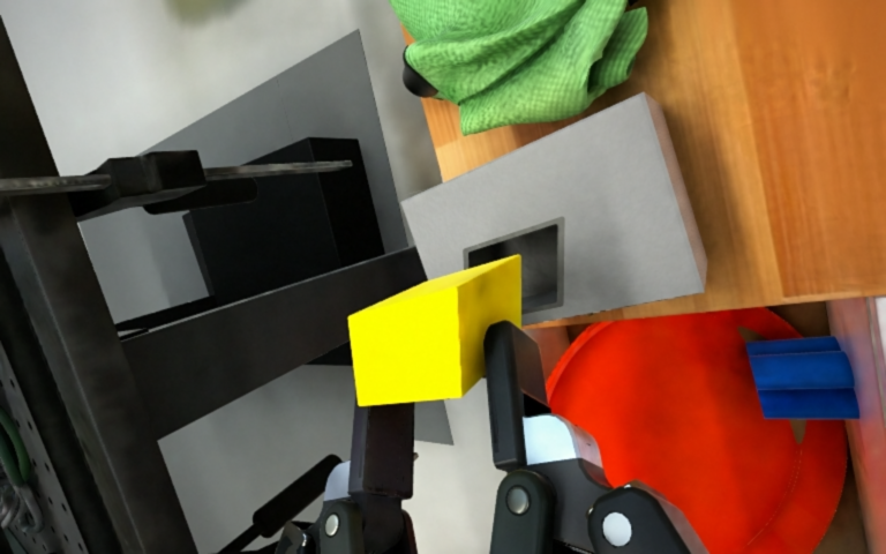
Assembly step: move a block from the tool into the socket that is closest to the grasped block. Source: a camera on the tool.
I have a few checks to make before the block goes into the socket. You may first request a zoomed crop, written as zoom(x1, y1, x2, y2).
zoom(310, 140, 580, 410)
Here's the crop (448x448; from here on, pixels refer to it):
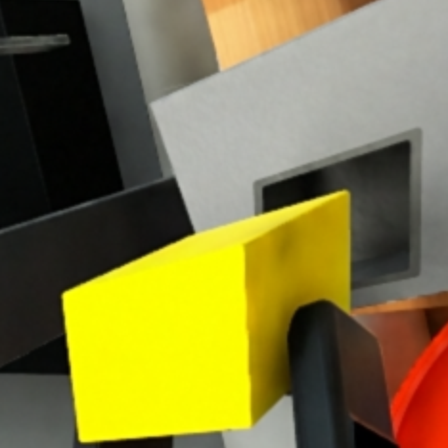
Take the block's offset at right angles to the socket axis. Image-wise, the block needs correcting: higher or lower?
Higher
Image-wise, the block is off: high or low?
Low
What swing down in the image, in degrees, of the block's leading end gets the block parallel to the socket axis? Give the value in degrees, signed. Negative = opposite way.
0
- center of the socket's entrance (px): [332, 226]
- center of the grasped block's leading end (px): [267, 281]
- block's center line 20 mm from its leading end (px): [216, 314]
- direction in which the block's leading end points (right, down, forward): [0.52, -0.24, 0.82]
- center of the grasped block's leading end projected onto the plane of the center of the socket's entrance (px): [329, 240]
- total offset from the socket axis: 0.0037 m
